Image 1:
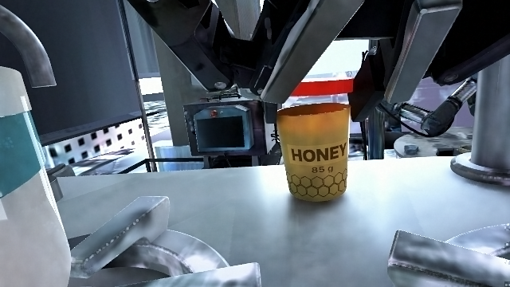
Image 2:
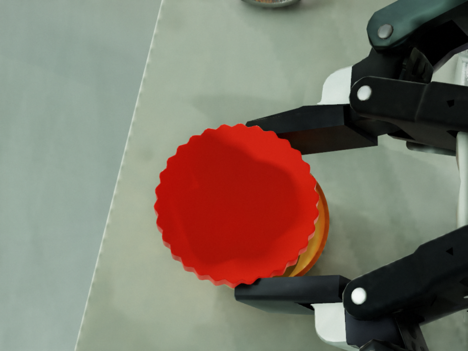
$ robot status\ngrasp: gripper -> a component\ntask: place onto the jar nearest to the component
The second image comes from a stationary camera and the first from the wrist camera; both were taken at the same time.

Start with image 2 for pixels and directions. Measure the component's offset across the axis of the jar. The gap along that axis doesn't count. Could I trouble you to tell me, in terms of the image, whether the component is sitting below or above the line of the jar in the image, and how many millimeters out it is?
Above, 2 mm
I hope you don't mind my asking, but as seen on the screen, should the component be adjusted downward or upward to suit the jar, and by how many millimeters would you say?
Downward, 2 mm
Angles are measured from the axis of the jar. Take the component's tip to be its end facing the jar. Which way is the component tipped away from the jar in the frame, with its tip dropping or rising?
dropping
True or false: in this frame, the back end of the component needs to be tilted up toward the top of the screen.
False
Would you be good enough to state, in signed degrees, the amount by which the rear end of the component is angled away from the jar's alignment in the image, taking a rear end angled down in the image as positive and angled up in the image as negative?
-3.5°
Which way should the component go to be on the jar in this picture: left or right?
right
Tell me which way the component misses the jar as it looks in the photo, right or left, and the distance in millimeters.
Left, 7 millimeters
